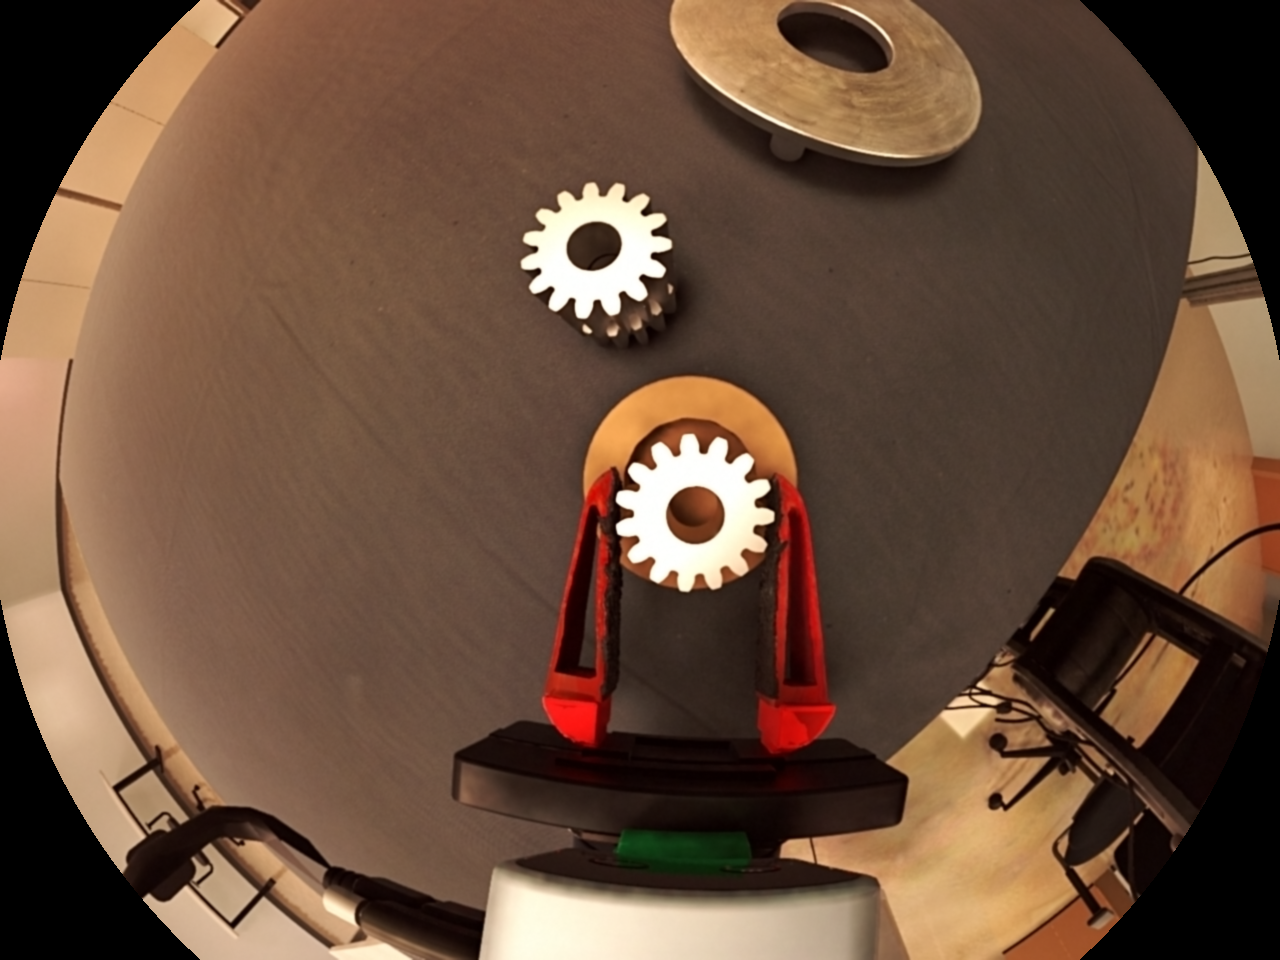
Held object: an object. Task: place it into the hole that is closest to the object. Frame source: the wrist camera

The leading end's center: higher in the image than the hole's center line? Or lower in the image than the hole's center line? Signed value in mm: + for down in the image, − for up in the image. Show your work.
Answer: Leading end at (693, 503), hole at (690, 485)
Gap along the axis ≈ 6.9 mm
Pushed straight in, it lands at (692, 499)
Its miss has a component of 13.6 px down in the image
Scale that way ≈ 3.01 px/mm
Offset = 13.6 / 3.01 = 4.5 mm
So: 4.5
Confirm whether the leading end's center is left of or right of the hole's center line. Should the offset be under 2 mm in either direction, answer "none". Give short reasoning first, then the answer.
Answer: Leading end at (693, 503), hole at (690, 485)
Gap along the axis ≈ 6.9 mm
Pushed straight in, it lands at (692, 499)
Its miss has a component of 2.4 px right
Scale that way ≈ 3.03 px/mm
Offset = 2.4 / 3.03 = 0.8 mm
So: none
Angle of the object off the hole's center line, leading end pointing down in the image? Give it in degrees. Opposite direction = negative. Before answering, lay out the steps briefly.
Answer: Leading end at (693, 503)
20 mm back along its center line: (694, 512)
If it were straight, that would be at (694, 515)
The difference has a component of 2.8 px up in the image
At about 3.63 px/mm, that's 2.8 / 3.63 = 0.8 mm
Its back end leans asin(0.8 / 20) = 2° that way, so its leading end points down in the image
So: 2
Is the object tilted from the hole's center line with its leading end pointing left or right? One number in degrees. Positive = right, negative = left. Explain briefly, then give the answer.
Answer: Leading end at (693, 503)
20 mm back along its center line: (694, 512)
If it were straight, that would be at (694, 515)
The difference has a component of 0.3 px right
At about 3.69 px/mm, that's 0.3 / 3.69 = 0.1 mm
Its back end leans asin(0.1 / 20) = 0° that way
So: 0
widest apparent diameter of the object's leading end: 133 px
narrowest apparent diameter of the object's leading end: 131 px
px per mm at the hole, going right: 3.0
